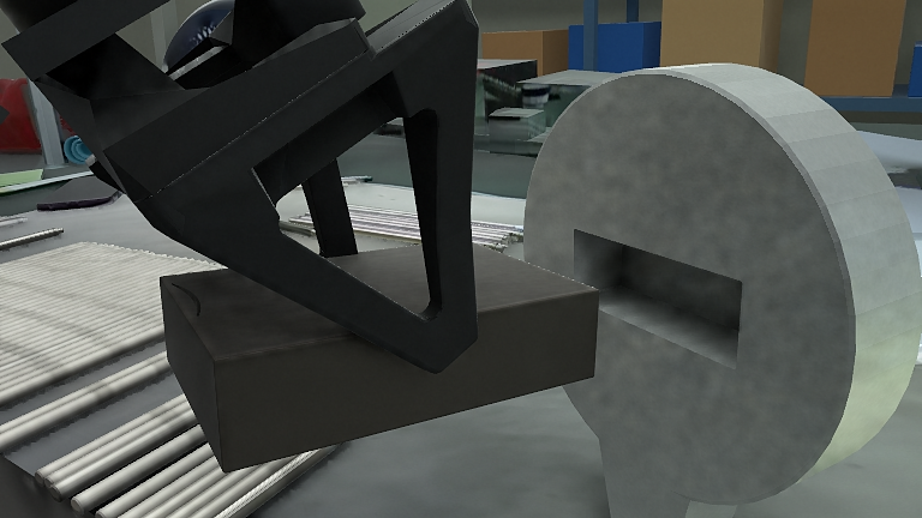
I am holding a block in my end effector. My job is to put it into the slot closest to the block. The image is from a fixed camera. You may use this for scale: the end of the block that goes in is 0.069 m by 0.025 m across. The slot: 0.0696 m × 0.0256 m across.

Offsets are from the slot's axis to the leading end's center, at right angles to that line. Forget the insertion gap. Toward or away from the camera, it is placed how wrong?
Too far away from the camera
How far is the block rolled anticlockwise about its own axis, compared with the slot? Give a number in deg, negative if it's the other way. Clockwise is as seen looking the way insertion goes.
+1
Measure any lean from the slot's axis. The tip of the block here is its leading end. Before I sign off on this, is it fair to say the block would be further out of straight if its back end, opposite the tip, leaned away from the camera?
No
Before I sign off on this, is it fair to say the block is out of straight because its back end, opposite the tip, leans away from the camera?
No
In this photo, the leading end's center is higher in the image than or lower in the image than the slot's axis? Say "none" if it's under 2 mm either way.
Higher
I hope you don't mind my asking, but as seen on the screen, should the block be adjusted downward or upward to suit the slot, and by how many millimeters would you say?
Downward, 7.3 mm
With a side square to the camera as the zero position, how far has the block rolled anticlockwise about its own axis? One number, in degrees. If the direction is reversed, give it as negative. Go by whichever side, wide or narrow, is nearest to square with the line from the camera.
-21
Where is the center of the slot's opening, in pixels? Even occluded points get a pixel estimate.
(645, 291)
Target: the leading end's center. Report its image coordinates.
(522, 299)
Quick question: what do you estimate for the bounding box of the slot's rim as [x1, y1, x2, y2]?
[573, 228, 742, 370]
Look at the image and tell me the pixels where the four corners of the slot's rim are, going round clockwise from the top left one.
(573, 228), (742, 281), (736, 370), (573, 298)
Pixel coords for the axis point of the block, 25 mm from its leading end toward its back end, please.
(452, 312)
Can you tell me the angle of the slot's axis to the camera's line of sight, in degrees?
49
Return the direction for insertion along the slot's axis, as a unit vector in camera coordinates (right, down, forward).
[0.86, -0.19, 0.47]
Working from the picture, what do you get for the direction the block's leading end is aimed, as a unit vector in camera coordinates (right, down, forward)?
[0.86, -0.12, 0.49]
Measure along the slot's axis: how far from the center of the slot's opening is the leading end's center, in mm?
33.8 mm
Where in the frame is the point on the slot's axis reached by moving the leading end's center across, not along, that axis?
(557, 316)
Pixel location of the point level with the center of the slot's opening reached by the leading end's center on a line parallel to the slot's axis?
(607, 277)
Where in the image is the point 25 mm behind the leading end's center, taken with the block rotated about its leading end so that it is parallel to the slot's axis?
(451, 318)
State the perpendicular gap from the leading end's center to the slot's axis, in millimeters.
17.4
